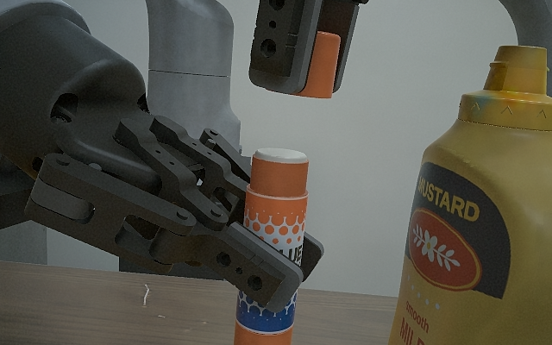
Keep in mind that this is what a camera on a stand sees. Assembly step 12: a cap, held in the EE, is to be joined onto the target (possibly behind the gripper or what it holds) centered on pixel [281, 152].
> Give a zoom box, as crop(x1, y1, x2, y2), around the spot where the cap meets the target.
crop(210, 60, 350, 200)
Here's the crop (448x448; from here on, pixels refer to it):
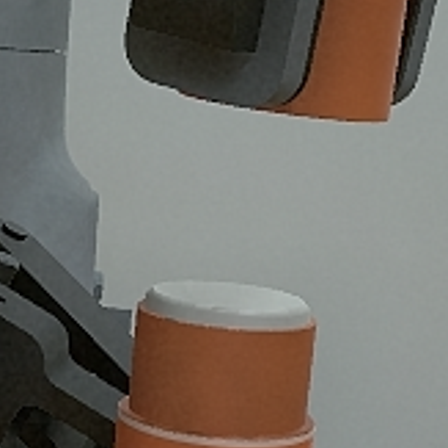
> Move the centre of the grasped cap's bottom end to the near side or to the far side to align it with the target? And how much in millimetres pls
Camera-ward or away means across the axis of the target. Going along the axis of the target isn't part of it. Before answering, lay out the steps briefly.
Lower end at (282, 105), target at (228, 293)
Gap along the axis ≈ 26.1 mm
Pushed straight on, it lands at (262, 306)
Its miss has a component of 9.4 px to the near side
Scale that way ≈ 1.28 px/mm
Offset = 9.4 / 1.28 = 7.3 mm
Answer: Far side, 7.3 mm
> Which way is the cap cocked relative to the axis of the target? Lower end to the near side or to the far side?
Far side
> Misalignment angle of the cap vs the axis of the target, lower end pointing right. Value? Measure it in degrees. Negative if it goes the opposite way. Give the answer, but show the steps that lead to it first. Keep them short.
Lower end at (282, 105)
10 mm back along its center line: (293, 26)
If it were straight, that would be at (290, 26)
The difference has a component of 3.4 px right
At about 7.89 px/mm, that's 3.4 / 7.89 = 0.4 mm
Its upper end leans asin(0.4 / 10) = 2° that way, so its lower end points left
Answer: -2
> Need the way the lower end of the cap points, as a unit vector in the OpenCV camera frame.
[-0.13, 0.96, 0.24]
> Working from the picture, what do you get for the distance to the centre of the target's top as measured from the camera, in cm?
20.8 cm
